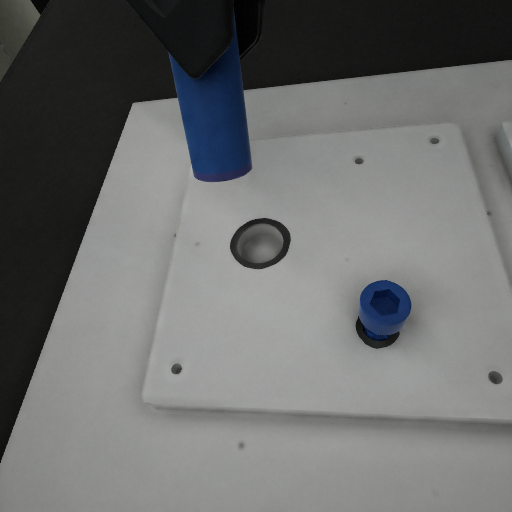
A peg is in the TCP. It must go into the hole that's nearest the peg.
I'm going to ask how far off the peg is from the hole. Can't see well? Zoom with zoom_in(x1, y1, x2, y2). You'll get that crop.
zoom_in(70, 40, 360, 330)
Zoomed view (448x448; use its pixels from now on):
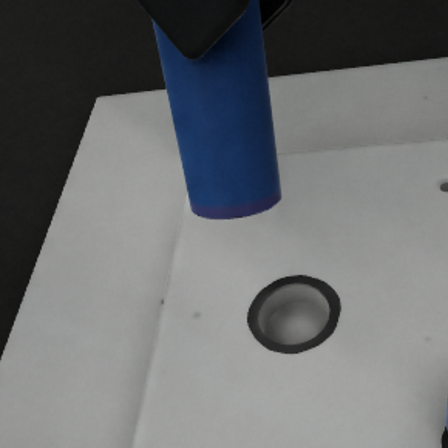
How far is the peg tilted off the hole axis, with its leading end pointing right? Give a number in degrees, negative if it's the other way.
-9
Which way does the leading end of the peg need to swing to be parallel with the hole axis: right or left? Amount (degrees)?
Right, 9°
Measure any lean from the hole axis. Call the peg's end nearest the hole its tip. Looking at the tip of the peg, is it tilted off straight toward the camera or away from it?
Toward
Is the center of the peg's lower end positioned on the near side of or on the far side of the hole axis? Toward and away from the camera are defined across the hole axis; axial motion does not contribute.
Near side
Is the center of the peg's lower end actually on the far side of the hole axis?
No
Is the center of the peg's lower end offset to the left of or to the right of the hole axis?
Left
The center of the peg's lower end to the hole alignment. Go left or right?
Right
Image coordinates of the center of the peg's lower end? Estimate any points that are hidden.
(236, 204)
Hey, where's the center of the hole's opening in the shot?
(293, 313)
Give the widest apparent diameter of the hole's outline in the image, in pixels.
73 px
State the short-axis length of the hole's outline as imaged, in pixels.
60 px
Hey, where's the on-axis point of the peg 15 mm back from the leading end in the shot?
(222, 114)
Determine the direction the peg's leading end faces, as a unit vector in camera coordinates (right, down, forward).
[0.11, 0.86, 0.50]
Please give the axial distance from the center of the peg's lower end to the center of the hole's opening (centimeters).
3.9 cm
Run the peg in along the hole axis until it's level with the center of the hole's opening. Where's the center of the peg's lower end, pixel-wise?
(278, 323)
